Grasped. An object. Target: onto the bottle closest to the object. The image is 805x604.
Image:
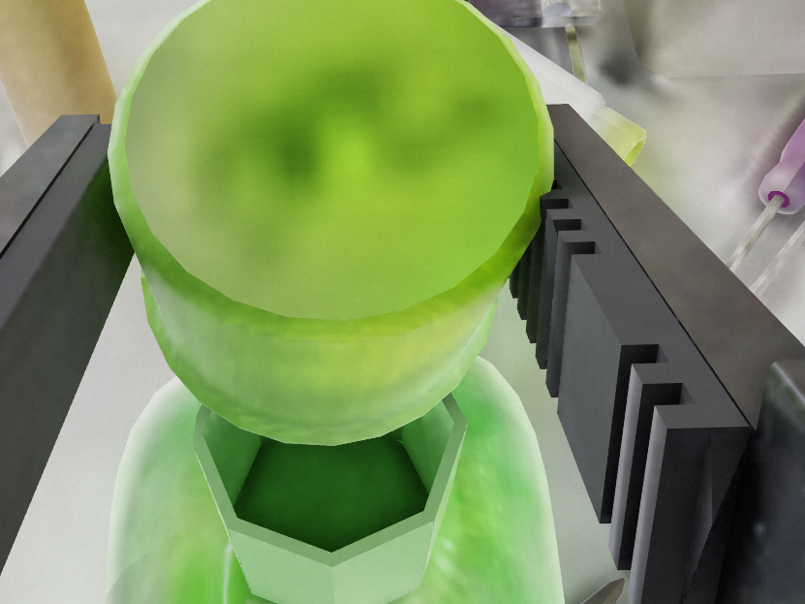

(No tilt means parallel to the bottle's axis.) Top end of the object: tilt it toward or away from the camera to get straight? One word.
away

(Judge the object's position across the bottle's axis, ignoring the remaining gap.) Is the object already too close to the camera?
No
